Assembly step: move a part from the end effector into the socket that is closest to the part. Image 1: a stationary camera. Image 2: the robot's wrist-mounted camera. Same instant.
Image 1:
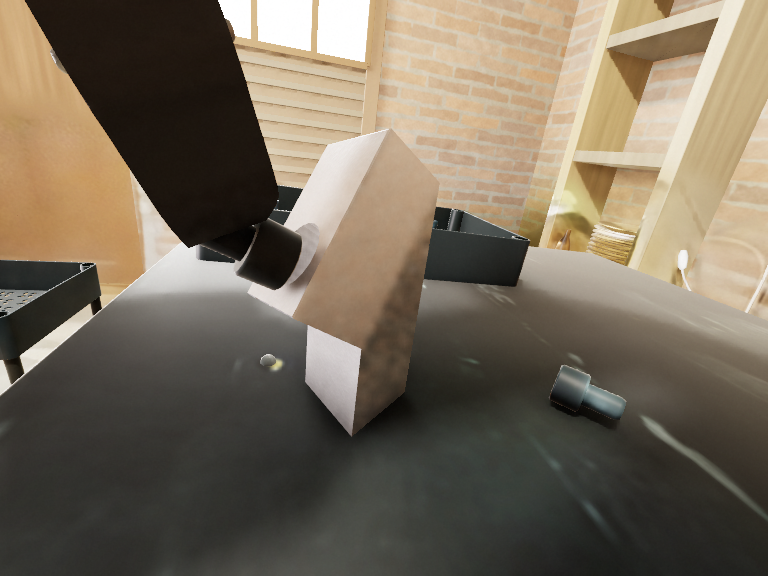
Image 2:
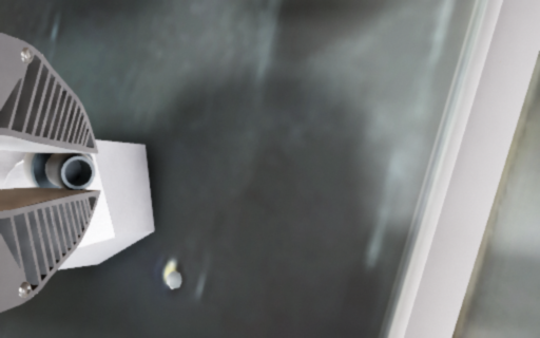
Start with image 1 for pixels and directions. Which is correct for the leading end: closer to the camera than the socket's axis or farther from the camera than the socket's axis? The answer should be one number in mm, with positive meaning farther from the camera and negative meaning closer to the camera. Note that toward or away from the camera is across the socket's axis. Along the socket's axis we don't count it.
-8.3
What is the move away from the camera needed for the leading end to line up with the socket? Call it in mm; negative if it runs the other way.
8.3
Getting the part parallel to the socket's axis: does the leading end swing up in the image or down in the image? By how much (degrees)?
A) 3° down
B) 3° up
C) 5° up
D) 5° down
D
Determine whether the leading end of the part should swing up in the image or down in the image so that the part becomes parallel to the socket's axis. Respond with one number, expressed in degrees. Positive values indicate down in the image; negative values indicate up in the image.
5
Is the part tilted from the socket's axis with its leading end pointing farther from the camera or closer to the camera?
closer
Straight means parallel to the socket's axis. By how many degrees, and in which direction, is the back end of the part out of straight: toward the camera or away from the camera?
9°, away from the camera
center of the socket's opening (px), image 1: (295, 253)
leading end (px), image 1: (288, 263)
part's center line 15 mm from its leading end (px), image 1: (243, 242)
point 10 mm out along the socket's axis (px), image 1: (271, 239)
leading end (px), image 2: (53, 165)
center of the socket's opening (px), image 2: (43, 191)
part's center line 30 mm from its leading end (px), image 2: (77, 172)
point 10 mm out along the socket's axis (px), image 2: (46, 190)
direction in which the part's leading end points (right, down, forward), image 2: [-0.54, -0.07, 0.84]
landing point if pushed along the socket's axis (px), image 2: (52, 166)
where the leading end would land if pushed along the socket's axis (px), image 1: (298, 268)
